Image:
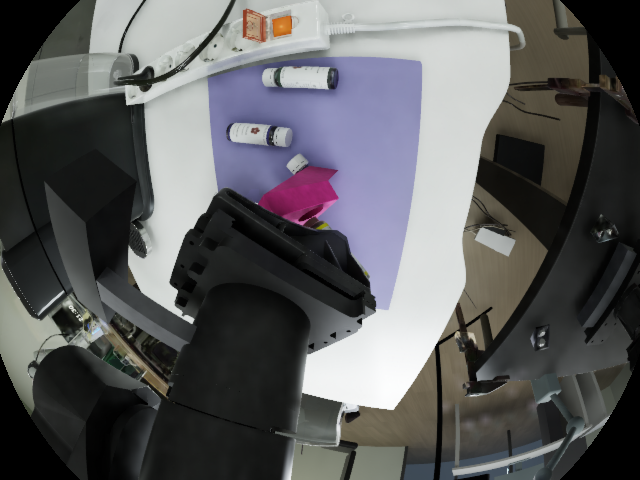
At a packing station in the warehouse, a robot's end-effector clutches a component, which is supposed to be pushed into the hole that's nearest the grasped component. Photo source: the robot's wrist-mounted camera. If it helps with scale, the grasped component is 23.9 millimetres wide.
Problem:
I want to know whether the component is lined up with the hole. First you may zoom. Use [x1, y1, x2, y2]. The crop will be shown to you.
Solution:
[260, 160, 360, 260]
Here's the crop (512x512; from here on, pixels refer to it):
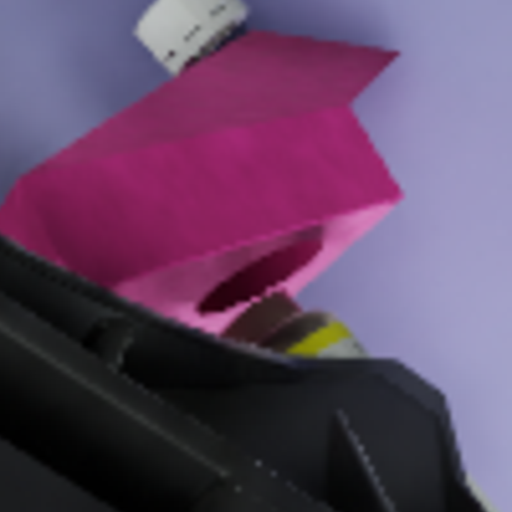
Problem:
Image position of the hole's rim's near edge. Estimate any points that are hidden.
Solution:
(252, 262)
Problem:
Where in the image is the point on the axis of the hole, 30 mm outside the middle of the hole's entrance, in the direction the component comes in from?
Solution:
(343, 425)
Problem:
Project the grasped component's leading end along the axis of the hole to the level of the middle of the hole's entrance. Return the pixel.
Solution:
(230, 285)
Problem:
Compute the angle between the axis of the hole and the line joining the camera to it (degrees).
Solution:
77 deg
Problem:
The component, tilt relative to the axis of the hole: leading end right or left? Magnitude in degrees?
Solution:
left, 10 deg
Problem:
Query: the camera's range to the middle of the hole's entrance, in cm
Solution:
21.2 cm
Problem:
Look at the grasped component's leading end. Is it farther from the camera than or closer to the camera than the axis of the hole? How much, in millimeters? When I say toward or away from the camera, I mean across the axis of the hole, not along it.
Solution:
Hard to tell from this view: probably between 16.0 mm closer and 1.0 mm farther. A closer look or another angle would help.
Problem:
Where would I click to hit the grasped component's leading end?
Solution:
(249, 319)
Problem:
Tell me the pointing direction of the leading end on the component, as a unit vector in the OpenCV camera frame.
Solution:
[-0.62, -0.77, 0.16]
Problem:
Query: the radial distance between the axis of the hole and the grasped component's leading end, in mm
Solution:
8.1 mm
